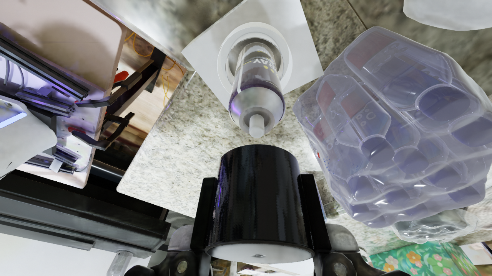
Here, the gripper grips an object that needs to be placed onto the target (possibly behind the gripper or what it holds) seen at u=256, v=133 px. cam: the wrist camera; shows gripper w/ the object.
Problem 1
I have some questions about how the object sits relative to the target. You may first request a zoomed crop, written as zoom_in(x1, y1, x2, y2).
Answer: zoom_in(150, 100, 310, 260)
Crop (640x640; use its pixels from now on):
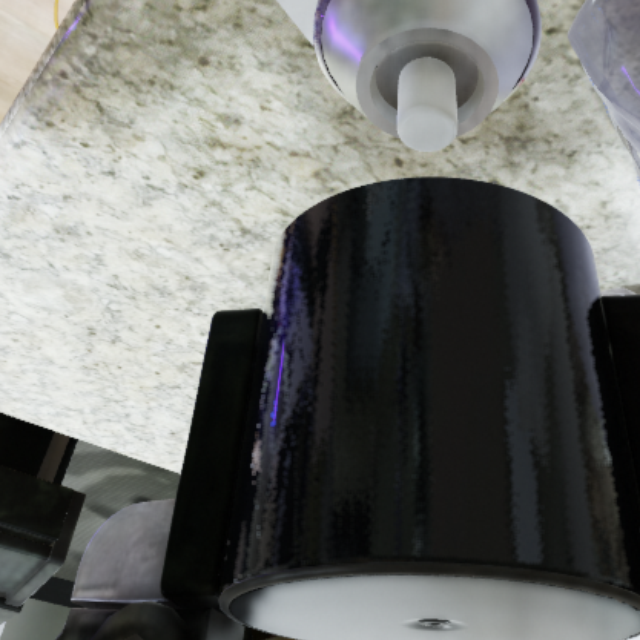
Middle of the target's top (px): (427, 132)
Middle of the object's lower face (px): (431, 279)
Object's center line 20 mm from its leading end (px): (432, 397)
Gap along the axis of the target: 33.2 mm
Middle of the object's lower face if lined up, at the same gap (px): (429, 266)
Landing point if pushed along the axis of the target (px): (428, 144)
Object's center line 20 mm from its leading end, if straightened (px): (432, 391)
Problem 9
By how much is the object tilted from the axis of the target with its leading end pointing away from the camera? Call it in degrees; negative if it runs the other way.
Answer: -5.5
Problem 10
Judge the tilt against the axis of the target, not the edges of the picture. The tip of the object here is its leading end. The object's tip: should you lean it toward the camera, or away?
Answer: away
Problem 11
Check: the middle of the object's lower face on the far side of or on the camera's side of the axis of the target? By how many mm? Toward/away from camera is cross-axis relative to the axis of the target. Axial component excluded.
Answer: 3.2 mm to the far side
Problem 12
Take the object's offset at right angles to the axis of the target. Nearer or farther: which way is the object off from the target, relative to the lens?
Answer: Farther
